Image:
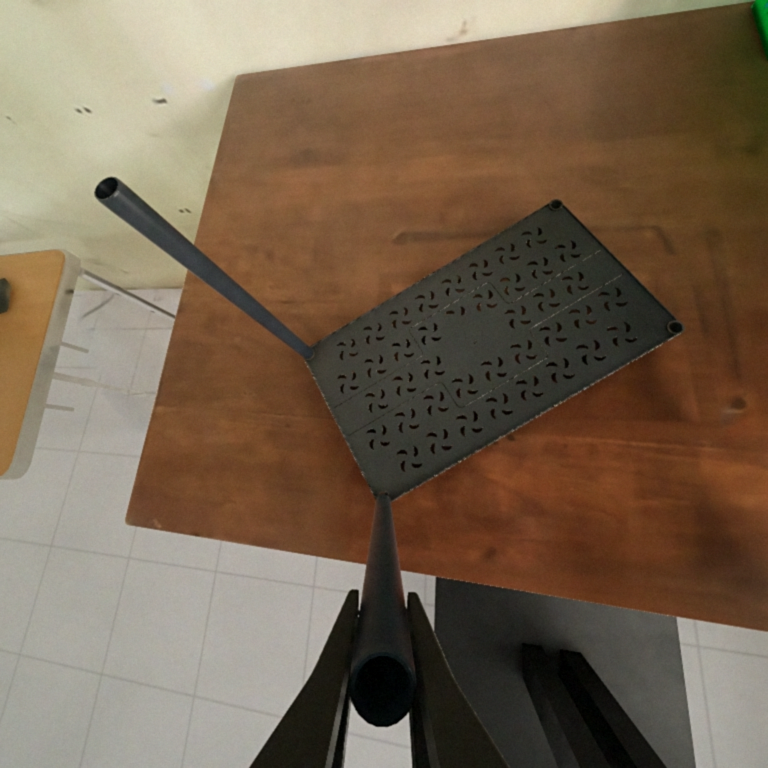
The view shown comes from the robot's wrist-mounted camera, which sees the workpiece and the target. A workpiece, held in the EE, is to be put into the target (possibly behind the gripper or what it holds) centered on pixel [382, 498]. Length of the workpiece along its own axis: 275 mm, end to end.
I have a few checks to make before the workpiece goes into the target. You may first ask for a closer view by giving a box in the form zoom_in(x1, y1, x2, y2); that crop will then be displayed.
zoom_in(310, 450, 410, 550)
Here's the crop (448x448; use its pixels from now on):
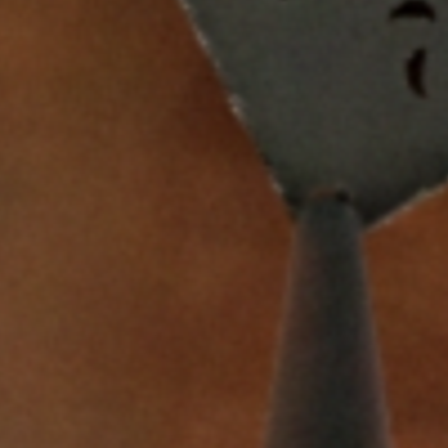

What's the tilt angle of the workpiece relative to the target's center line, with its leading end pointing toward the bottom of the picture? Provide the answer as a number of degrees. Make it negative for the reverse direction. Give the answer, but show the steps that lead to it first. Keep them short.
Leading end at (327, 222)
50 mm back along its center line: (327, 259)
If it were straight, that would be at (288, 253)
The difference has a component of 6.0 px toward the bottom of the picture
At about 5.0 px/mm, that's 6.0 / 5.0 = 1.2 mm
Its back end leans asin(1.2 / 50) = 1° that way, so its leading end points toward the top of the picture
Answer: -1

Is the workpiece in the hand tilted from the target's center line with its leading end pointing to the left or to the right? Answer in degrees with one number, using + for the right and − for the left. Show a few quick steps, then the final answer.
Leading end at (327, 222)
50 mm back along its center line: (327, 259)
If it were straight, that would be at (288, 253)
The difference has a component of 37.8 px to the right
At about 4.61 px/mm, that's 37.8 / 4.61 = 8.2 mm
Its back end leans asin(8.2 / 50) = 9° that way, so its leading end points to the left
Answer: -9
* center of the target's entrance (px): (325, 217)
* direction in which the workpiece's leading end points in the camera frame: [0.00, 0.21, 0.98]
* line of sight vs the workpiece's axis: 9°

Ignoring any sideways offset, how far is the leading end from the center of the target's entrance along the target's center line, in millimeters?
Unclear when looking along the axis: about 0 to 21 mm. A side view would settle it.
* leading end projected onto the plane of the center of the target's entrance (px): (329, 220)
